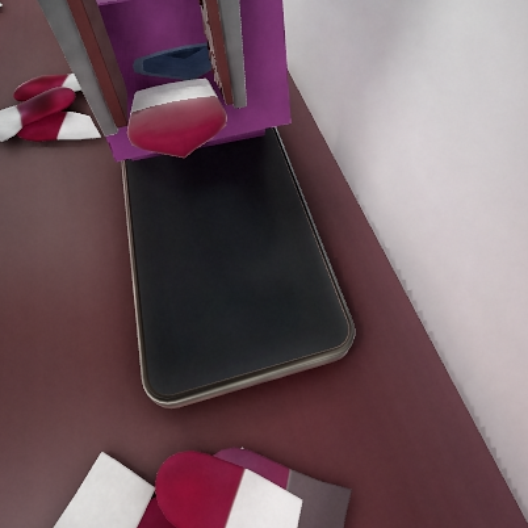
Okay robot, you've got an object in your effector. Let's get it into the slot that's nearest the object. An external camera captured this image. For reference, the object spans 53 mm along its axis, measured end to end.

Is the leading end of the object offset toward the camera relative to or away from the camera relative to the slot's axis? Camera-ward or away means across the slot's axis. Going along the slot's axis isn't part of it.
Away
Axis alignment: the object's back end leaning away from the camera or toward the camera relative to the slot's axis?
Toward
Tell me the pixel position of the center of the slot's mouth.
[188, 63]
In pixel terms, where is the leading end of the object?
[172, 90]
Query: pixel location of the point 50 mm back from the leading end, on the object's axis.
[181, 143]
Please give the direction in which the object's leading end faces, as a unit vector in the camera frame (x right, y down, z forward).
[-0.25, -0.44, 0.86]
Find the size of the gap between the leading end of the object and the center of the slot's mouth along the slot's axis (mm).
3.0 mm
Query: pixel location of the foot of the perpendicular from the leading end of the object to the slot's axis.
[189, 67]
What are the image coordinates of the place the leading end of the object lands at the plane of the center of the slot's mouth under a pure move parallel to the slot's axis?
[171, 86]
